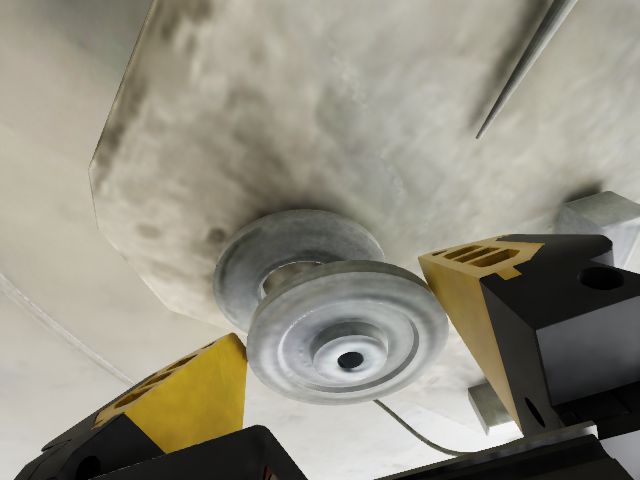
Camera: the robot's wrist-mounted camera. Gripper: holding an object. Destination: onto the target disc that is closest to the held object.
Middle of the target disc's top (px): [304, 296]
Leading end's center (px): [346, 337]
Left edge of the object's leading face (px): [250, 349]
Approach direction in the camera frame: [-0.09, -0.58, 0.81]
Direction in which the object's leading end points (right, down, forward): [-0.07, -0.53, 0.85]
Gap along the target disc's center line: 2.5 cm
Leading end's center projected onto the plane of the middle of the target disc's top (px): [339, 300]
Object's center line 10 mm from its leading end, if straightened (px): [349, 355]

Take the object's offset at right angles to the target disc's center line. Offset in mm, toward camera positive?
-7 mm

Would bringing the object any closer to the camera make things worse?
No

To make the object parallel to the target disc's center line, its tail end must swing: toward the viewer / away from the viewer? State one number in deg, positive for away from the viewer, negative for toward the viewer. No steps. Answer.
4

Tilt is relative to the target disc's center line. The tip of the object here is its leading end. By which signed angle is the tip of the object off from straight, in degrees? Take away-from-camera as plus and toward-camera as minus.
+4°

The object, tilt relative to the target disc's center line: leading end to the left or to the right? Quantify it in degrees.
Right, 1°
